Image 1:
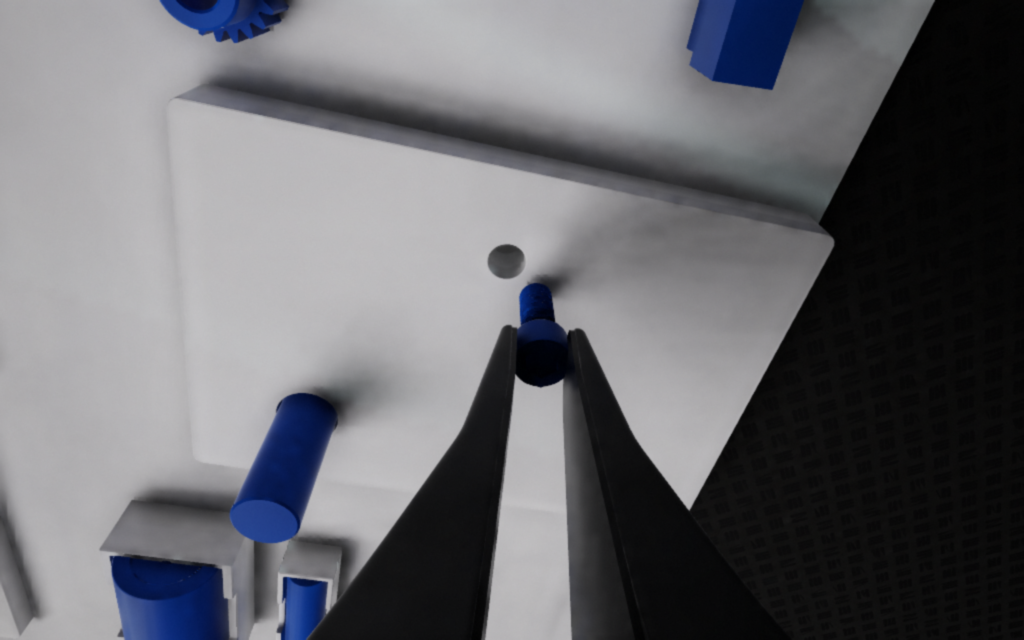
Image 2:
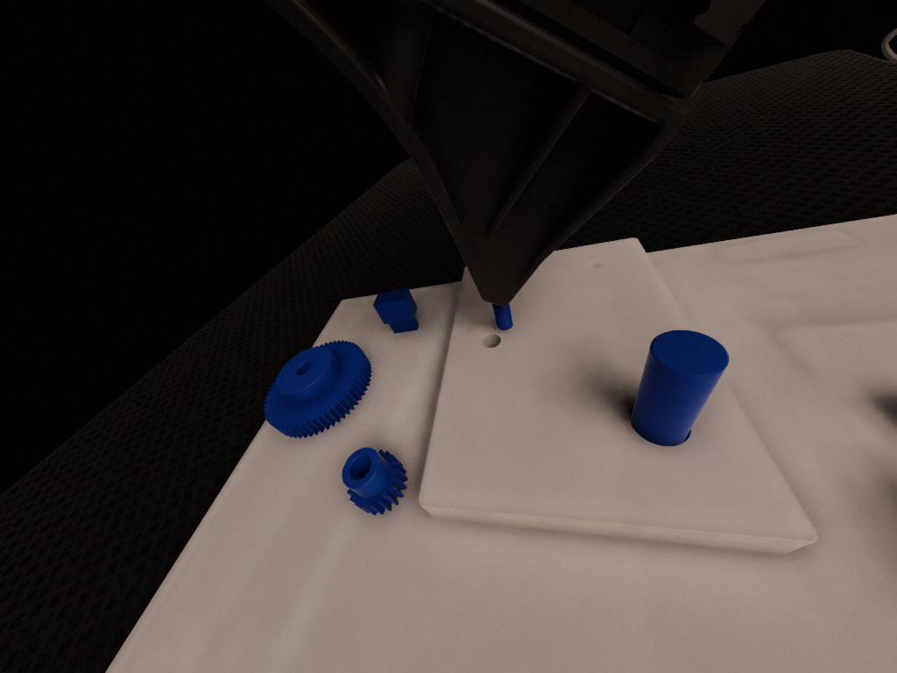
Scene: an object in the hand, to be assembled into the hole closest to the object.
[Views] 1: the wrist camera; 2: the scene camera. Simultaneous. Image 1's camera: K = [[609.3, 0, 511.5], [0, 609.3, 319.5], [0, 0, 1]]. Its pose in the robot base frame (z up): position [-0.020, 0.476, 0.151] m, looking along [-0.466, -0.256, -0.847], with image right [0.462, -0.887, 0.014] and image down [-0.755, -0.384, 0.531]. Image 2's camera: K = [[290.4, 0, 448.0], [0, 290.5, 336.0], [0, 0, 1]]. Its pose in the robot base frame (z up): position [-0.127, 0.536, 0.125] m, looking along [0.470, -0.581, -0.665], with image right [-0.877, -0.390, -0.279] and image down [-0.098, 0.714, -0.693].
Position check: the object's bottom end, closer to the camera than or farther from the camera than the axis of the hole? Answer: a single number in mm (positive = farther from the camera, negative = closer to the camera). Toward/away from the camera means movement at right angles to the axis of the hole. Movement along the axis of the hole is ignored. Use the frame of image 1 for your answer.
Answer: 8.9
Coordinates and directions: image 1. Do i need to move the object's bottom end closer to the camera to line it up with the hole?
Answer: Yes
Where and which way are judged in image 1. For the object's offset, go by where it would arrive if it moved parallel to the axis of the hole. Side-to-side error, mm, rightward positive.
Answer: 6.4 mm
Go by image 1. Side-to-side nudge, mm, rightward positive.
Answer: -6.4 mm
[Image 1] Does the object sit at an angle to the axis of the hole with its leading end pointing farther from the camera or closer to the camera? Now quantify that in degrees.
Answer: 0 degrees
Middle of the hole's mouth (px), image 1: (506, 262)
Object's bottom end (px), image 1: (535, 296)
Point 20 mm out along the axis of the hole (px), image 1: (507, 304)
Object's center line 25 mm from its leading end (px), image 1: (541, 356)
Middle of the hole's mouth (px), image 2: (491, 340)
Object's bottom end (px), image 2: (505, 325)
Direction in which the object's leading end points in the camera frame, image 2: [0.27, 0.69, 0.67]
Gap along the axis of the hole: 1.6 mm
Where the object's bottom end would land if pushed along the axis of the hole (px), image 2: (505, 327)
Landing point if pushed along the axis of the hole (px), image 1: (535, 292)
